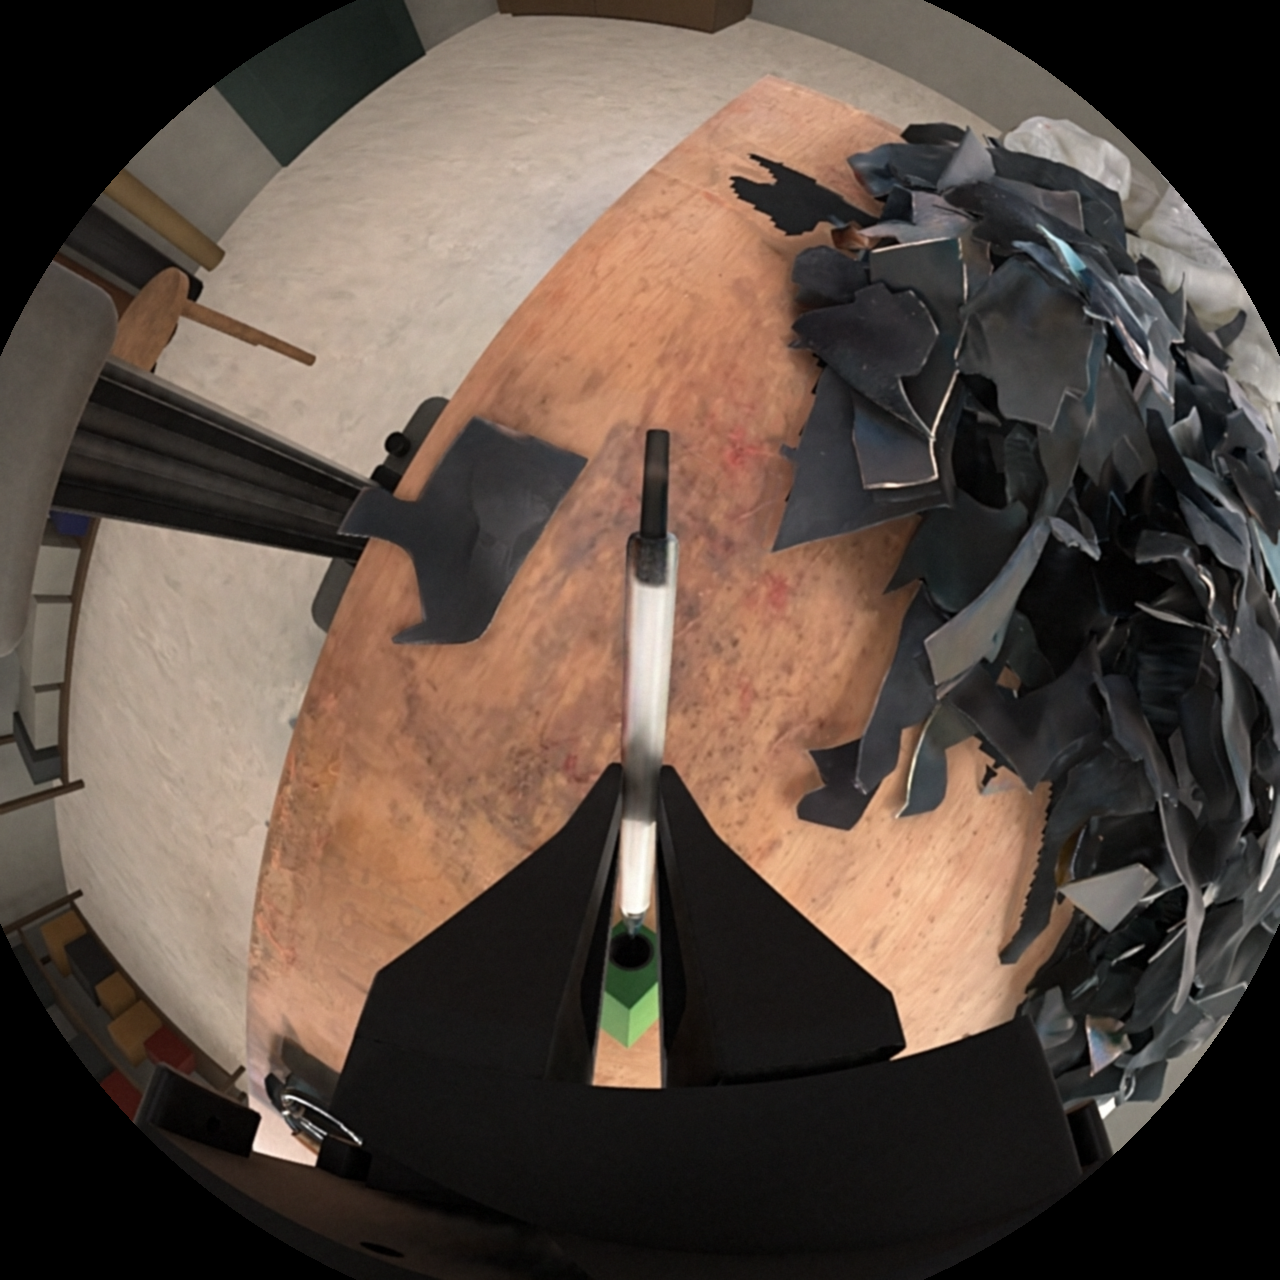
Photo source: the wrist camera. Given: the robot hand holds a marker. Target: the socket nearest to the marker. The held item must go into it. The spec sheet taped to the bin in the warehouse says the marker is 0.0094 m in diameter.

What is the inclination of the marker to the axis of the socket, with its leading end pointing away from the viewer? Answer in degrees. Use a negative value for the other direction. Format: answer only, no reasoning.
-1
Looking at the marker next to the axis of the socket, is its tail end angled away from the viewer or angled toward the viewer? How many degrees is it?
1° away
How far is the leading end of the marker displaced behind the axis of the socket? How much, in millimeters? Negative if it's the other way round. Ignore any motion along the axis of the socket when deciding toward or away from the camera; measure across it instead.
3
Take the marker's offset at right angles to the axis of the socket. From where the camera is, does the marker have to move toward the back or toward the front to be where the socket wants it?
front
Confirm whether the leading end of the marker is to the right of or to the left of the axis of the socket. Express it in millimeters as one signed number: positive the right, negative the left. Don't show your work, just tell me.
0
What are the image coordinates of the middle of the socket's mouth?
(630, 950)
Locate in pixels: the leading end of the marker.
(631, 939)
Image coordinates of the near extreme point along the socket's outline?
(629, 968)
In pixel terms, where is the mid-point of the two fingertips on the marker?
(640, 782)
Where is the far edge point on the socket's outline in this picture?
(631, 934)
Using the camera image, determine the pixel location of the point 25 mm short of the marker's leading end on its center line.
(633, 900)
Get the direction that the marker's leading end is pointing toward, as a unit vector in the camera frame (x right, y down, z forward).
[-0.04, 0.90, 0.44]
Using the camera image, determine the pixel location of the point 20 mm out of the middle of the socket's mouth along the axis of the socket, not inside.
(631, 923)
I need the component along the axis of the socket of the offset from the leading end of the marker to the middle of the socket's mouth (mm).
3
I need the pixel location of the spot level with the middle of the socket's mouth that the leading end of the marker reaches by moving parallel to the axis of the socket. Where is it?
(631, 942)
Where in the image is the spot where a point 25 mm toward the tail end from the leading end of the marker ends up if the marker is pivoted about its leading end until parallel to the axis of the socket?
(633, 901)
